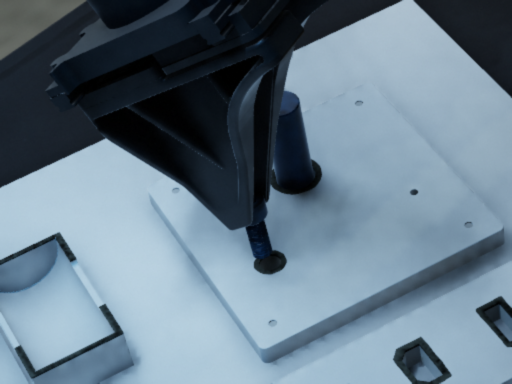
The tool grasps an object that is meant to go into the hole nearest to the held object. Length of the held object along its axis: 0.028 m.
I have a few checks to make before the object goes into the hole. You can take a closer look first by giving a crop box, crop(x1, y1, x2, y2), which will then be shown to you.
crop(210, 200, 310, 300)
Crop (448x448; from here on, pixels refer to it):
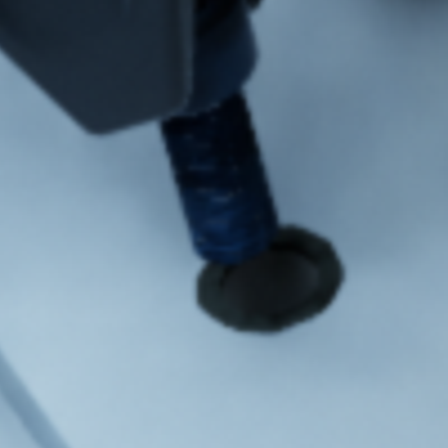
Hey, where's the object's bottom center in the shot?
[237, 237]
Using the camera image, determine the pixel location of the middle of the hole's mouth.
[269, 279]
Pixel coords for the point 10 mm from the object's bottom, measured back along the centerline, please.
[213, 153]
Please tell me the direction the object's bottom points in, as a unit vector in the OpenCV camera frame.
[0.21, 0.76, 0.61]
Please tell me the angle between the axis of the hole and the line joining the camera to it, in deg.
43
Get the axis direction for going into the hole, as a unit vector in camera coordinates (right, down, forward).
[0.16, 0.70, 0.70]
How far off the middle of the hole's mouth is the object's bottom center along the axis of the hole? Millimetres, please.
6 mm
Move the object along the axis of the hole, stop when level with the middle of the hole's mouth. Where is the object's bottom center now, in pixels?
[247, 283]
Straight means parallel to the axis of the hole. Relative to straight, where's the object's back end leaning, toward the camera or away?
It's leaning away from the camera.
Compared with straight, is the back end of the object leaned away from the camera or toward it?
Away from the camera
